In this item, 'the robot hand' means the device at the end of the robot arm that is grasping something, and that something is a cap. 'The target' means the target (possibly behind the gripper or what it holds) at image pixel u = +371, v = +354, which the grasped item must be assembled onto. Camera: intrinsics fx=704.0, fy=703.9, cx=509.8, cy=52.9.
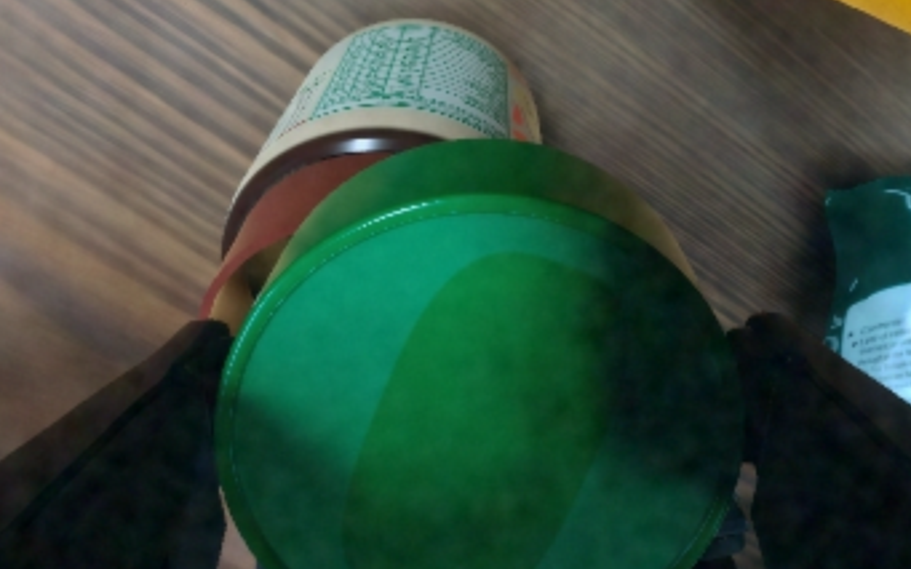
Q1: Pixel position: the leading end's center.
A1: (483, 348)
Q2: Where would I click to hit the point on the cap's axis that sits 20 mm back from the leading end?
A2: (482, 444)
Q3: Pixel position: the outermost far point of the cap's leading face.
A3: (456, 536)
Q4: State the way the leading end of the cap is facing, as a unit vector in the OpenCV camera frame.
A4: [-0.03, -0.18, 0.98]
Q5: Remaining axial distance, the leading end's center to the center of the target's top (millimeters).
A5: 11 mm
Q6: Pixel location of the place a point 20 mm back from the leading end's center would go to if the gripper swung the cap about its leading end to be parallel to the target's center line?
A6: (480, 472)
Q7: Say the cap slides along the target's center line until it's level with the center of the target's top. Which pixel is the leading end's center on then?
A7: (485, 299)
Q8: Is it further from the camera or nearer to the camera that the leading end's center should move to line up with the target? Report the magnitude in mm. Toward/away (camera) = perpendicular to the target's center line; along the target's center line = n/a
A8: further, 15 mm
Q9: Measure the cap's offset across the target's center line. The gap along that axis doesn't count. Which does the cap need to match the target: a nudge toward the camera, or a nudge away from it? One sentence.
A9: It needs a nudge away from the camera.
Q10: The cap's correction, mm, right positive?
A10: -18 mm
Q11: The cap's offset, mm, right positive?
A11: 18 mm
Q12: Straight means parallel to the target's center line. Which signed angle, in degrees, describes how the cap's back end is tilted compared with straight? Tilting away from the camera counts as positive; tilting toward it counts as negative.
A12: -13°
